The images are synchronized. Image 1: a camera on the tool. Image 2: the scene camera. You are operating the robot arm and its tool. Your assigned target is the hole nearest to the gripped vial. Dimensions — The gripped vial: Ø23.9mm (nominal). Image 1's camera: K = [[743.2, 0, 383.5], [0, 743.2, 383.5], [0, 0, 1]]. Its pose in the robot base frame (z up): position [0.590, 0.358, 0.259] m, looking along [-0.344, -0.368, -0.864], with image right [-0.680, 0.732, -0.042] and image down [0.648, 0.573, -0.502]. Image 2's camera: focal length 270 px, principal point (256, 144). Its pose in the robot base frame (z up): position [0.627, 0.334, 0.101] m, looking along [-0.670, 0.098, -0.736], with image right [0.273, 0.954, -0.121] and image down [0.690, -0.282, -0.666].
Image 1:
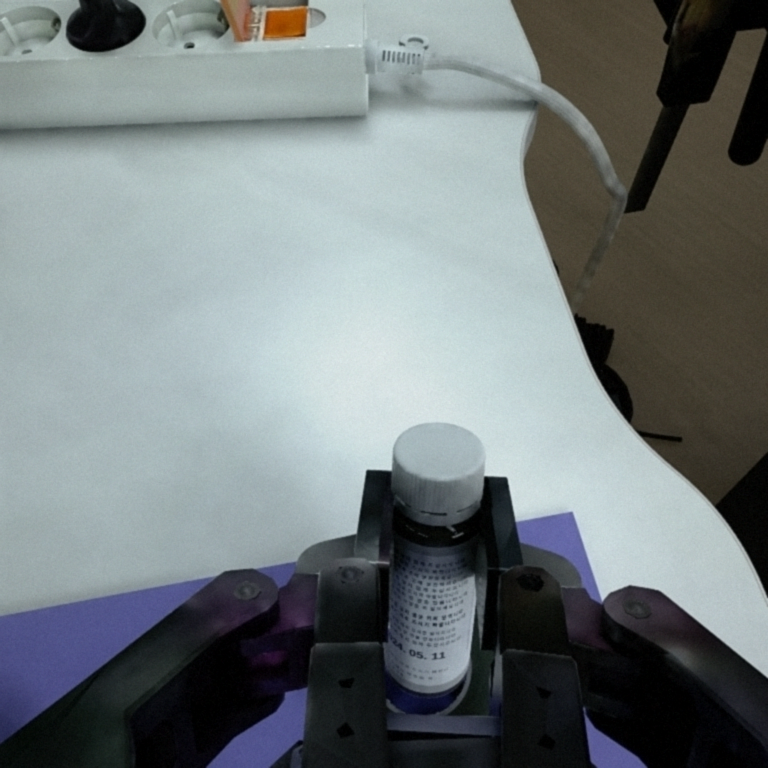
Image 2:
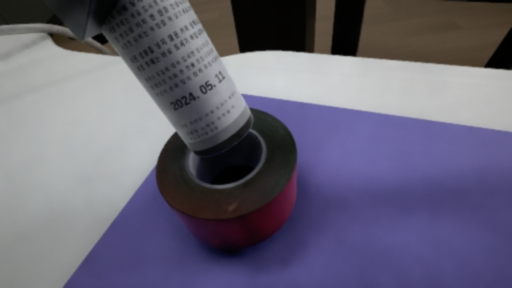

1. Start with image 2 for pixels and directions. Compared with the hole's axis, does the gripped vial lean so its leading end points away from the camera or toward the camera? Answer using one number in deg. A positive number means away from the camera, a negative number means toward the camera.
-22
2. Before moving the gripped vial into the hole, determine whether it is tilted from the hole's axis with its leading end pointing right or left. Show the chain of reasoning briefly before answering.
Leading end at (224, 136)
30 mm back along its center line: (172, 56)
If it were straight, that would be at (200, 57)
The difference has a component of 28.3 px left
At about 3.66 px/mm, that's 28.3 / 3.66 = 7.7 mm
Its upper end leans asin(7.7 / 30) = 15° that way, so its leading end points right
=> right
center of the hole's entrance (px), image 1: (420, 665)
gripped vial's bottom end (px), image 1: (426, 663)
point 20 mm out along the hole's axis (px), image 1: (420, 652)
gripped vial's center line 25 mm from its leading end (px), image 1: (429, 604)
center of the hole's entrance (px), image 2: (225, 153)
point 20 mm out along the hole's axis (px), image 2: (211, 111)
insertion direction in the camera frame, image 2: [0.12, 0.67, 0.74]
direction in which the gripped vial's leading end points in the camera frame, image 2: [0.46, 0.77, 0.45]
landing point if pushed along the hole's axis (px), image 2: (229, 151)
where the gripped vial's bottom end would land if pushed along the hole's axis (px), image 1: (426, 667)
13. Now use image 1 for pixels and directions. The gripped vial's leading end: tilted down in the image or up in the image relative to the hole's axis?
down
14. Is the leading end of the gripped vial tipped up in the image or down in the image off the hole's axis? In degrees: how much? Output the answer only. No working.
down, 26°
